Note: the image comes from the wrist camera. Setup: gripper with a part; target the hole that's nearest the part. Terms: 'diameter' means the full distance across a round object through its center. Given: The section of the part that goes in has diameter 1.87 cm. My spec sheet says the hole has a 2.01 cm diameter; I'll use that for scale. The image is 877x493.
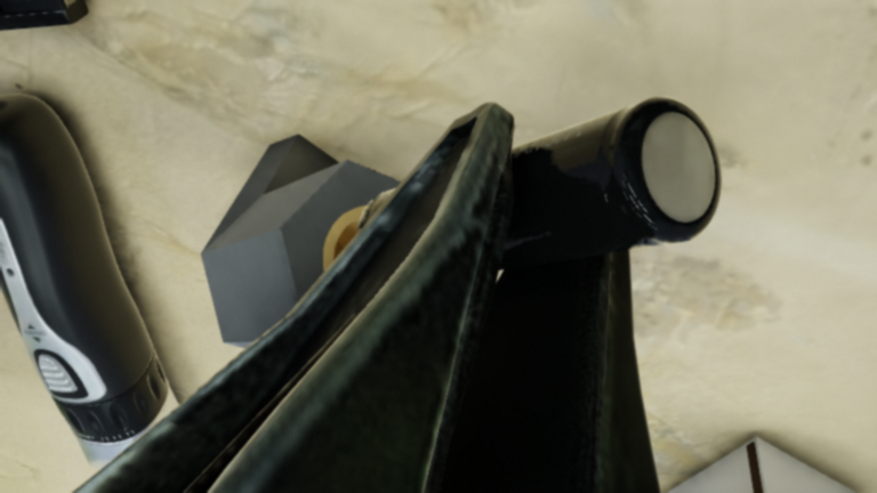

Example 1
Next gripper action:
Move the part 4.0 mm down in the image and 5.4 mm away from the camera. Then guide it straight in.
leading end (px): [396, 238]
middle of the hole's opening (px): [375, 262]
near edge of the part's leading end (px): [355, 246]
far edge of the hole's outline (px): [412, 254]
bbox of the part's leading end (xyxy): [354, 191, 435, 285]
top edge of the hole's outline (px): [365, 216]
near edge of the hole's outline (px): [334, 271]
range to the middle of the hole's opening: 16.8 cm
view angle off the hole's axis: 31°
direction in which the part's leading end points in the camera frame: [-0.57, 0.11, 0.82]
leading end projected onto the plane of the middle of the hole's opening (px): [349, 248]
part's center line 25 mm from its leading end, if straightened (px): [476, 220]
